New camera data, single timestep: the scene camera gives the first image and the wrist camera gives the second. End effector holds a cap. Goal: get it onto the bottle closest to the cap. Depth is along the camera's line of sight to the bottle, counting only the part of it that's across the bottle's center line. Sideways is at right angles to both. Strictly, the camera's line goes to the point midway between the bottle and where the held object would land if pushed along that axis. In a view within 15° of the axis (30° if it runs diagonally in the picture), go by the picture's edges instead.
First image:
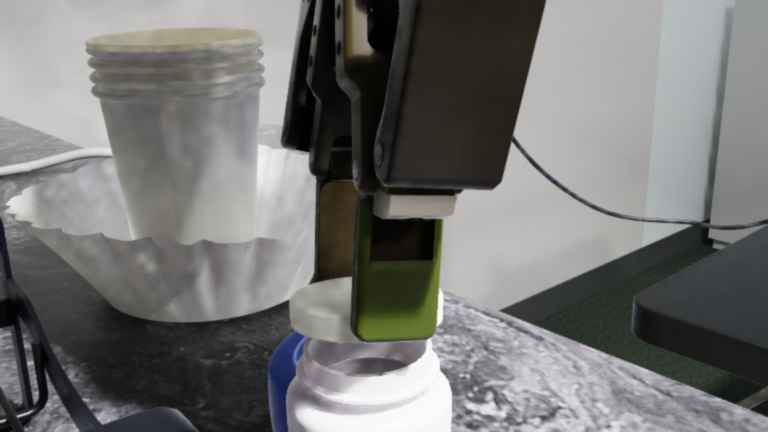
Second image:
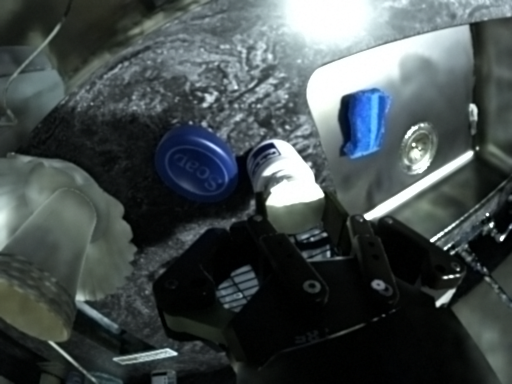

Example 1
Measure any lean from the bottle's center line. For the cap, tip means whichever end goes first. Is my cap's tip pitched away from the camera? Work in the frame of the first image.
No.

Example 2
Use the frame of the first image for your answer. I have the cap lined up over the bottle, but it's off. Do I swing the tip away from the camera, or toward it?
Away from the camera.

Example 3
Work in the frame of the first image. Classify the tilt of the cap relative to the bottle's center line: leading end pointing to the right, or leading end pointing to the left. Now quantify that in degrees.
Right, 1 deg

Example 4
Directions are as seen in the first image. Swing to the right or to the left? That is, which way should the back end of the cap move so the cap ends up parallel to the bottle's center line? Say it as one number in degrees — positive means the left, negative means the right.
-1

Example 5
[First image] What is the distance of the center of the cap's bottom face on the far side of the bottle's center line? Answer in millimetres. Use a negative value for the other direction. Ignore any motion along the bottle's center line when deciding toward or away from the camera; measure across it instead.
1
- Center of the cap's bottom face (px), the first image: [367, 319]
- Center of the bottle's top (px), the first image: [367, 345]
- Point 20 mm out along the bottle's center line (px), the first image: [365, 280]
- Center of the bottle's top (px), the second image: [291, 198]
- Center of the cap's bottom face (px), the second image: [293, 204]
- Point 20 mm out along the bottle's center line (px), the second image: [299, 214]
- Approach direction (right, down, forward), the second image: [-0.18, -0.52, 0.84]
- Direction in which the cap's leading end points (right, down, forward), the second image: [-0.04, -0.50, 0.86]
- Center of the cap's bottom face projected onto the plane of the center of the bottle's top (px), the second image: [290, 198]
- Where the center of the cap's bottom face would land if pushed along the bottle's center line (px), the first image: [367, 344]

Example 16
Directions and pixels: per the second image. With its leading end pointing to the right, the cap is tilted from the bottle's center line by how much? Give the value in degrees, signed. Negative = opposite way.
6

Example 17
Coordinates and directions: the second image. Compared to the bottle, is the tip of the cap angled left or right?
Right.

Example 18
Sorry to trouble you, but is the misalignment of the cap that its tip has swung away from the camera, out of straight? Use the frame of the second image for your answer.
Yes

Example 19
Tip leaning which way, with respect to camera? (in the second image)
Away from the camera.
